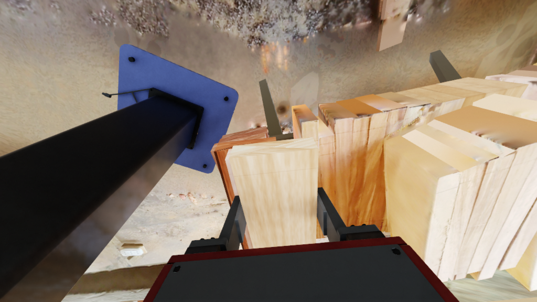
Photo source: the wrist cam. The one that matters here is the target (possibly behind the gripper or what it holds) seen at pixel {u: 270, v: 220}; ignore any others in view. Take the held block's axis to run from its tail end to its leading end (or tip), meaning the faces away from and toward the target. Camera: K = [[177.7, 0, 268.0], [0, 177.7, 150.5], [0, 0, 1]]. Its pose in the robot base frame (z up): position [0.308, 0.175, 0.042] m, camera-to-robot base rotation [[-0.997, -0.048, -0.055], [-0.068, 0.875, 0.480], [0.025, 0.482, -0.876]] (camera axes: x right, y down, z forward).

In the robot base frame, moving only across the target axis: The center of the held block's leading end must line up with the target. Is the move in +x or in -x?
+x

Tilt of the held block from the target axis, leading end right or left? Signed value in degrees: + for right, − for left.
+1

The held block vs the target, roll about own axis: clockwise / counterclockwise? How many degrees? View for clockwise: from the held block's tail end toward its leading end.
counterclockwise, 1°

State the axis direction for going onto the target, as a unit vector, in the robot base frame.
[0.00, 0.00, -1.00]

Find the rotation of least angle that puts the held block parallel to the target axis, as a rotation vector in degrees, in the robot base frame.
[1, -1, 0]

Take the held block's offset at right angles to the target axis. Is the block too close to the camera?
Yes.

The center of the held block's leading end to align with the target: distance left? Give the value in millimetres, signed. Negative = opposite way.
+14.4

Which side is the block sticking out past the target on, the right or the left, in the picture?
right

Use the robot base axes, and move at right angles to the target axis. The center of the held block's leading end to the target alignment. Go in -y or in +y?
+y

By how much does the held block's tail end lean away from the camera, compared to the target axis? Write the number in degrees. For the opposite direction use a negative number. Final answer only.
+1

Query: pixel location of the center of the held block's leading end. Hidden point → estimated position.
[281, 214]

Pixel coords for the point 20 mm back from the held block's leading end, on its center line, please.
[282, 228]

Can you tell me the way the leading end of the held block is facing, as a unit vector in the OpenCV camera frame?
[-0.01, -0.50, 0.87]

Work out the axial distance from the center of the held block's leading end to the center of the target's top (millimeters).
9.2 mm

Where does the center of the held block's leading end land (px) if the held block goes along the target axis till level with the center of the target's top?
[280, 208]
